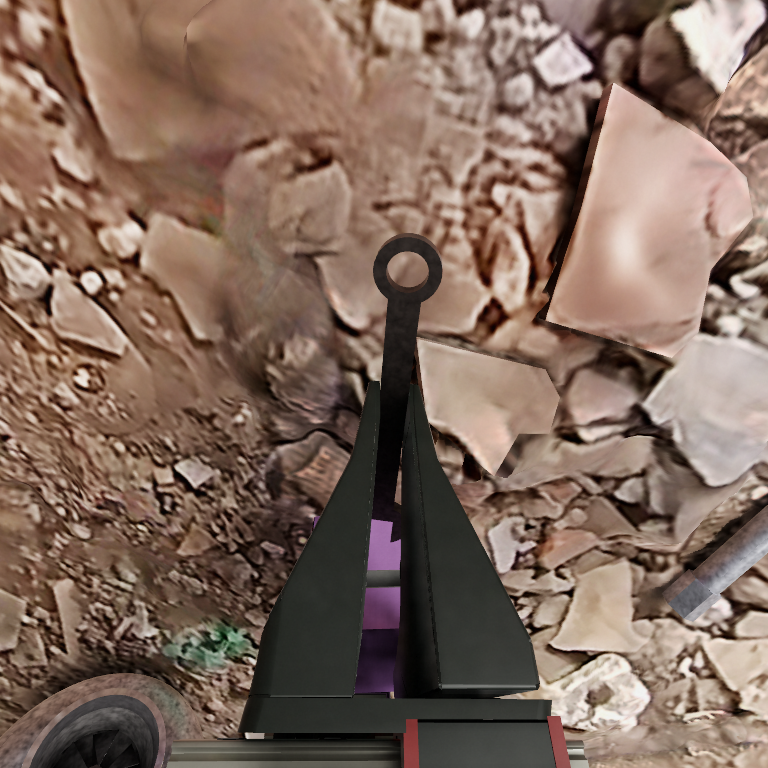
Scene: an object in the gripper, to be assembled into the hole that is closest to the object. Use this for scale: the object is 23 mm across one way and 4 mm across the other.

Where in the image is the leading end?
x=378, y=536

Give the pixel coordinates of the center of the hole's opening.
x=372, y=578

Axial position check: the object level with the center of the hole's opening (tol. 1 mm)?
No

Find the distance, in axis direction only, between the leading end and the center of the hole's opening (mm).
23 mm

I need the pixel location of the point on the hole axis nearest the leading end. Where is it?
x=373, y=536

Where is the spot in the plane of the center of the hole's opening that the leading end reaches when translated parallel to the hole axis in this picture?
x=377, y=578

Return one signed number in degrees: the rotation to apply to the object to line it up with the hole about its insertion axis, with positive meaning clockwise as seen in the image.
-8

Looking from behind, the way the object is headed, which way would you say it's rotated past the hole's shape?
Clockwise.

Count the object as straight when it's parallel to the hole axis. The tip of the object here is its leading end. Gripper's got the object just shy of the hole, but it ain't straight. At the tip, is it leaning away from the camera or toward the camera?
Away

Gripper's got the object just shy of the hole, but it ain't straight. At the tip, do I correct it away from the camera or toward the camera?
Toward

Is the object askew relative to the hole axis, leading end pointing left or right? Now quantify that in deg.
Left, 3°

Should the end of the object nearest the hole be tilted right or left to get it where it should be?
right

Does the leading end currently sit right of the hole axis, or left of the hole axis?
Right

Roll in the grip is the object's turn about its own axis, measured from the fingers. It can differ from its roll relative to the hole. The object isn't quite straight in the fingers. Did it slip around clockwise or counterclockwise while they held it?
It slipped around clockwise, 7 degrees.

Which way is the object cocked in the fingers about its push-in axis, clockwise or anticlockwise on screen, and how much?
clockwise, 7°
